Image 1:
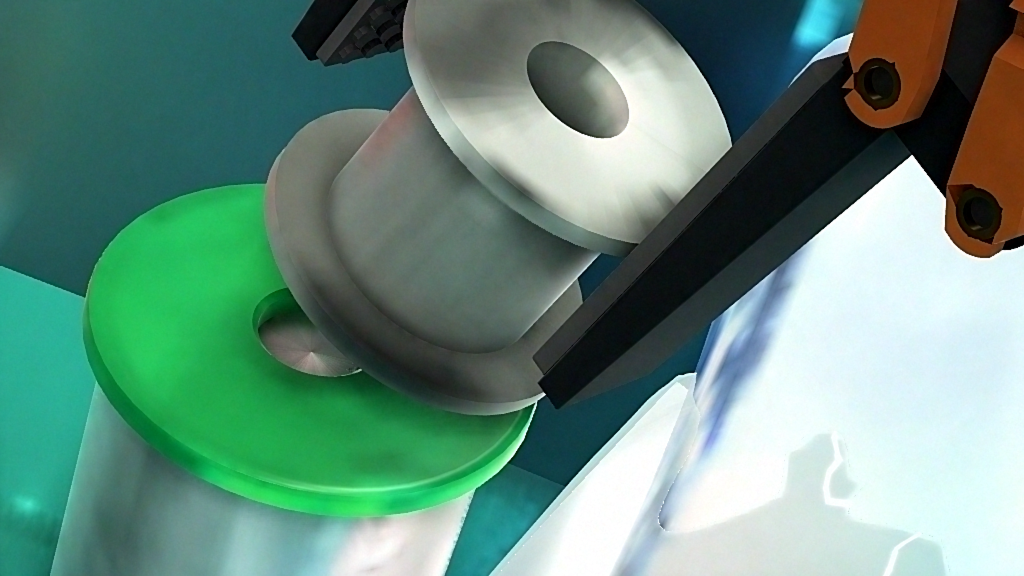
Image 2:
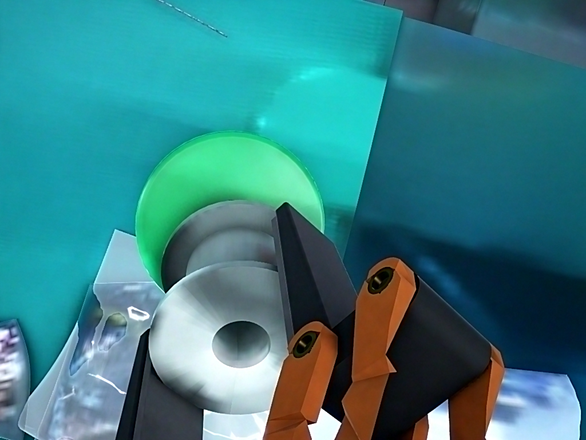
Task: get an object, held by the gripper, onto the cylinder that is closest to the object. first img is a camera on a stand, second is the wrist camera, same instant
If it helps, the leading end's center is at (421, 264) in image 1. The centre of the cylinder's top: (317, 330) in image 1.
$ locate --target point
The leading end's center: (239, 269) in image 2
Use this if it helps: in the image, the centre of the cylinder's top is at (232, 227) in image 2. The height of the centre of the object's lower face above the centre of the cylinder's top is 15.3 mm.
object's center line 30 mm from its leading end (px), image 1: (538, 134)
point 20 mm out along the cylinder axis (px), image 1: (347, 223)
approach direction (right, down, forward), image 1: [-0.25, 0.74, 0.62]
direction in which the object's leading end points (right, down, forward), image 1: [-0.53, 0.57, 0.62]
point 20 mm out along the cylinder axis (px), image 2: (238, 237)
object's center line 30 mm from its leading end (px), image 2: (240, 324)
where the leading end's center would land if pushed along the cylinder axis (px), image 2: (234, 259)
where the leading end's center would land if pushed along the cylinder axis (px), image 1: (397, 345)

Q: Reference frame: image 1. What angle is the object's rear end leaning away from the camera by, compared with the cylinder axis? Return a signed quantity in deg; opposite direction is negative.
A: -3.7

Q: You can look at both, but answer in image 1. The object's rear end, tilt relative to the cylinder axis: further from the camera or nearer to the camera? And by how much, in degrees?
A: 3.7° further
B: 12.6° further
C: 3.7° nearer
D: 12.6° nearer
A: C
